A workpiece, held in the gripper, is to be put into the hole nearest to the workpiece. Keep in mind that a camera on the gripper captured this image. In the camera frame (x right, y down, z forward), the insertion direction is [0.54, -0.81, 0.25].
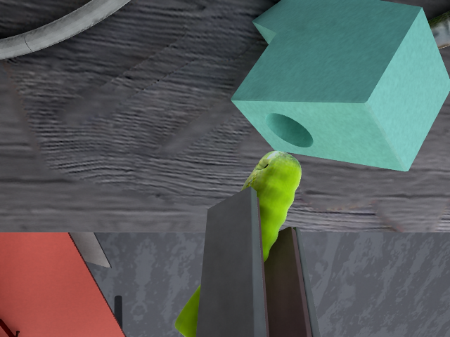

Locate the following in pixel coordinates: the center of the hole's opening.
(288, 130)
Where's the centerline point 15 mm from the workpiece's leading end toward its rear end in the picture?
(270, 188)
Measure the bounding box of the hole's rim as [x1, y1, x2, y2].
[265, 113, 313, 147]
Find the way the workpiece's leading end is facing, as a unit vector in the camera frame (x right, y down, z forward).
[0.46, -0.85, 0.25]
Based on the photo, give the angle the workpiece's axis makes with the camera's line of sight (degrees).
70.0°
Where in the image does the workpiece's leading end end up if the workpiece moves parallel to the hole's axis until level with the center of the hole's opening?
(300, 134)
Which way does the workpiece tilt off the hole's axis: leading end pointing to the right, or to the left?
Left
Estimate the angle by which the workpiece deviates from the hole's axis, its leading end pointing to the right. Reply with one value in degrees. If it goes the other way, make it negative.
-4.9
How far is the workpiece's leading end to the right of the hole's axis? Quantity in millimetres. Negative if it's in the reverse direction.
5.0
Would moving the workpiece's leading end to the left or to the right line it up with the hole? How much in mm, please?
Left, 5.0 mm
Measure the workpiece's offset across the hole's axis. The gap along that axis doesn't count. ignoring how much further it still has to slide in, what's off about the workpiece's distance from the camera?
it's too close
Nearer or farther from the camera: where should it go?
farther
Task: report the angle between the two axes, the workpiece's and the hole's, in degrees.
5.0°
